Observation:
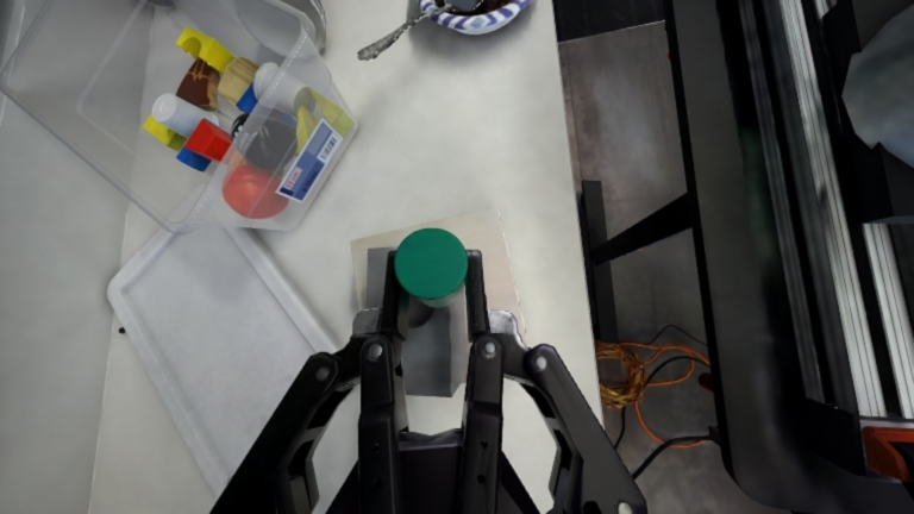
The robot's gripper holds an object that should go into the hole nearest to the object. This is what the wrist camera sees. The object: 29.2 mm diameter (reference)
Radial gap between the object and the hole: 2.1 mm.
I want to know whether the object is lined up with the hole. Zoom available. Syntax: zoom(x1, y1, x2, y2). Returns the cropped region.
zoom(320, 170, 560, 410)
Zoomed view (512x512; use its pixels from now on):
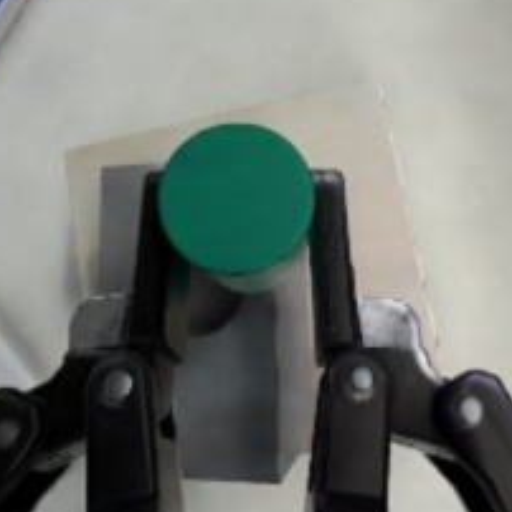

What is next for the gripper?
Swing the object's tail end 6° down in the image and 13° farther from the camera, pivoting on its leading end. Move the object 12 mm down in the image and 19 mm farther from the camera. Then push it straight in.
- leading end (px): (250, 240)
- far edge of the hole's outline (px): (138, 277)
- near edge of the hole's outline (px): (245, 282)
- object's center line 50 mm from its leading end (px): (239, 207)
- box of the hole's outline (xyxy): [138, 224, 245, 337]
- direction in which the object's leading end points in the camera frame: [-0.02, 0.23, 0.97]
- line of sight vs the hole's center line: 21°
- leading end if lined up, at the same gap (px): (184, 280)
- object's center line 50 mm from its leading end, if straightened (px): (185, 229)
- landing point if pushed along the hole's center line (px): (255, 241)
